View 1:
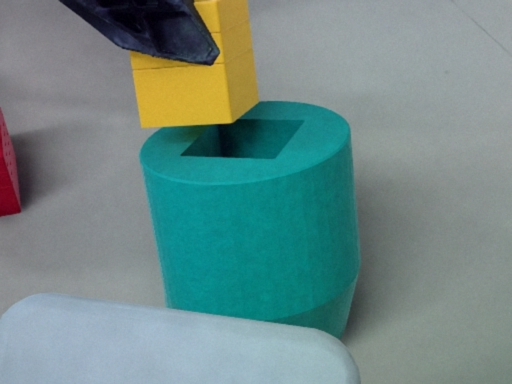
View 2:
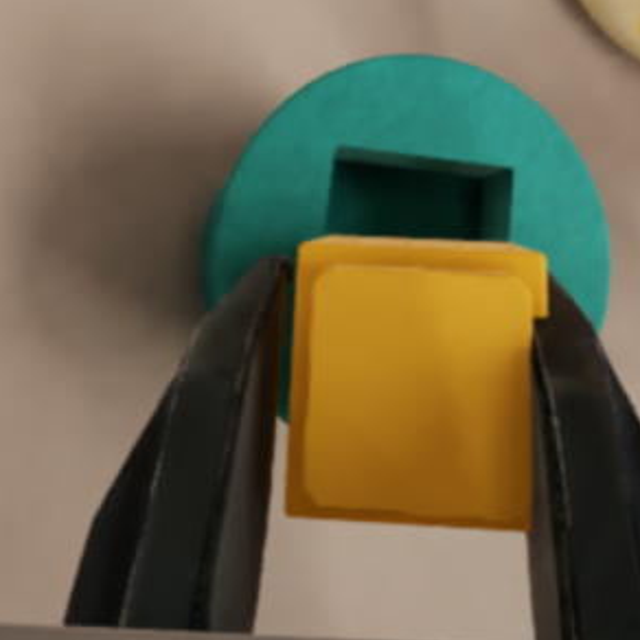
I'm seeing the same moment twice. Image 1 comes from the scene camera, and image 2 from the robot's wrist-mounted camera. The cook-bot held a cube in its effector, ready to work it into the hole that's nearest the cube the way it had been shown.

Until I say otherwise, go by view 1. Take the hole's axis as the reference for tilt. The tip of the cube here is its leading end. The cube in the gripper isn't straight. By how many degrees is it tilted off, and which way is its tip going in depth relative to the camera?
8°, tip toward the camera
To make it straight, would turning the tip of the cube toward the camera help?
No
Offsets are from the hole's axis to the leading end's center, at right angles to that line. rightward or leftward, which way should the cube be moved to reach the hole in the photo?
rightward
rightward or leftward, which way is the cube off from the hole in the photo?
leftward
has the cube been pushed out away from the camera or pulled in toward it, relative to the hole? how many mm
pushed out away from the camera, 5.4 mm
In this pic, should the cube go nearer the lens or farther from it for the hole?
Nearer
